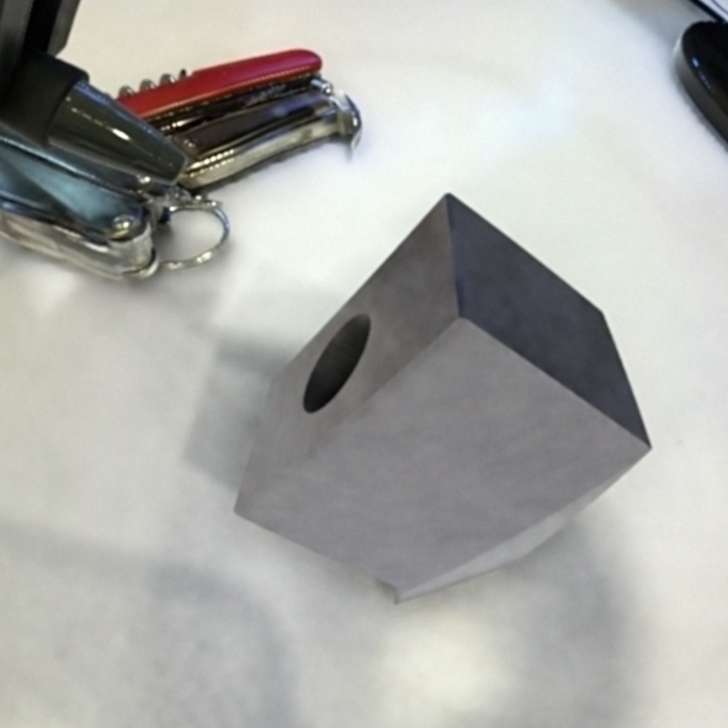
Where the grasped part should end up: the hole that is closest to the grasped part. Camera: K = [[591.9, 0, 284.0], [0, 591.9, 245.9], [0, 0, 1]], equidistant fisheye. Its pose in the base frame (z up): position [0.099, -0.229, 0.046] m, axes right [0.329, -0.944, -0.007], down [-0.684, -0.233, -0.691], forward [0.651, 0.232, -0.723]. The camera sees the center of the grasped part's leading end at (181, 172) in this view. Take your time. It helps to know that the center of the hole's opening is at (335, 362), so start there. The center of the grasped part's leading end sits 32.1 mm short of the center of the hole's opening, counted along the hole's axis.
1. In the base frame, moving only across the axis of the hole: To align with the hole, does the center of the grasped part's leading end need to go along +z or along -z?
-z
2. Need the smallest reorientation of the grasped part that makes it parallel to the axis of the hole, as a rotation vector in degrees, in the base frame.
[2, 2, -3]
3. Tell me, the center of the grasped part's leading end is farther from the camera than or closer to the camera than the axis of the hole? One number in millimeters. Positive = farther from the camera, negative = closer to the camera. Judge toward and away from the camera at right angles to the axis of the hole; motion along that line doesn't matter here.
-4.3
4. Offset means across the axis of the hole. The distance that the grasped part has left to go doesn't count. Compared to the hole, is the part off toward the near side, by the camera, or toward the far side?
Toward the near side, 4.3 mm.
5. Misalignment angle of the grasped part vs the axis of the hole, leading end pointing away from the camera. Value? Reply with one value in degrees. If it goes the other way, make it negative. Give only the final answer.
0
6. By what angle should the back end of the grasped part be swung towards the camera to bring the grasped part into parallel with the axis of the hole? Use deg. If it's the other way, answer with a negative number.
0
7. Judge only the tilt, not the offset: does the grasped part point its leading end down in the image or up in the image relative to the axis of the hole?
Up
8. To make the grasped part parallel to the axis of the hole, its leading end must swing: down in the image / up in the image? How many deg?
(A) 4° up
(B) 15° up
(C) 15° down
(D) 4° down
D
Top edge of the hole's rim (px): (366, 313)
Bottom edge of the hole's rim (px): (304, 410)
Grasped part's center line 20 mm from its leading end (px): (49, 101)
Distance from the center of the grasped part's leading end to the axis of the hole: 11.3 mm
